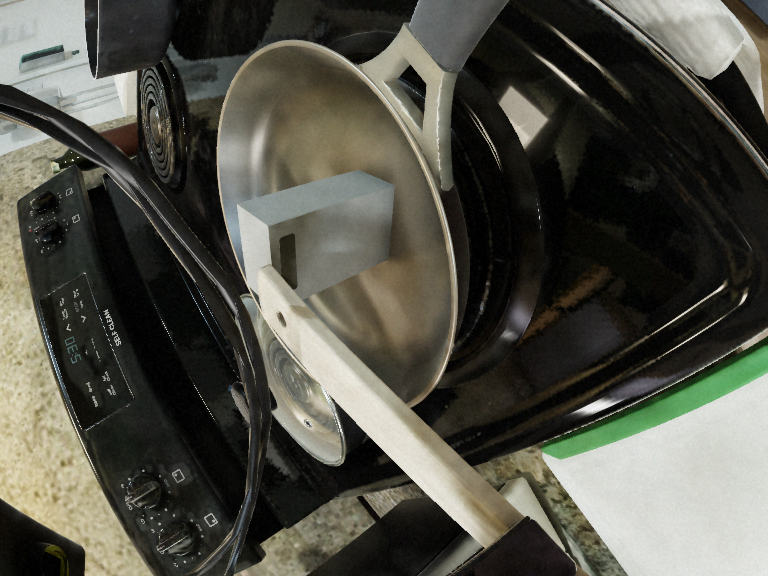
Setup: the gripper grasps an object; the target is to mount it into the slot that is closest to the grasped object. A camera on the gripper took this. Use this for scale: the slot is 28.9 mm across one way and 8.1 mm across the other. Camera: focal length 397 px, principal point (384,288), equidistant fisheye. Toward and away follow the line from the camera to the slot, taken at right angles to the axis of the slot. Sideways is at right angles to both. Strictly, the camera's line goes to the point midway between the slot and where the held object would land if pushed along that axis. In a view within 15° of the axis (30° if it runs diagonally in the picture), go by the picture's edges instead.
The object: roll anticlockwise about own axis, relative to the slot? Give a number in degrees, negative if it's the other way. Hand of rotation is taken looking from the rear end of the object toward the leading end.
1
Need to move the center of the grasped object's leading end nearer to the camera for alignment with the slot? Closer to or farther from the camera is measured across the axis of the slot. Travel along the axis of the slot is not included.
no
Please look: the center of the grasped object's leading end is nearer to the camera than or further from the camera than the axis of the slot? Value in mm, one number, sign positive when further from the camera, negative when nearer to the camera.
-4.5
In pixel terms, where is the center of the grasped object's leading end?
(263,286)
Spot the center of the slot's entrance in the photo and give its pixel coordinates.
(288,264)
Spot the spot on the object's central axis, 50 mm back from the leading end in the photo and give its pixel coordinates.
(330,364)
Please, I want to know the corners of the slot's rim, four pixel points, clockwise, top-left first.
(278,238), (294,232), (297,287), (283,294)
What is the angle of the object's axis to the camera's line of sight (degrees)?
45 degrees
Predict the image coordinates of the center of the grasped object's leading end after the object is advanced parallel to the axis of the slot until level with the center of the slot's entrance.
(261,285)
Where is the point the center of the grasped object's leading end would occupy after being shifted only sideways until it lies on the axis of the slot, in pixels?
(290,265)
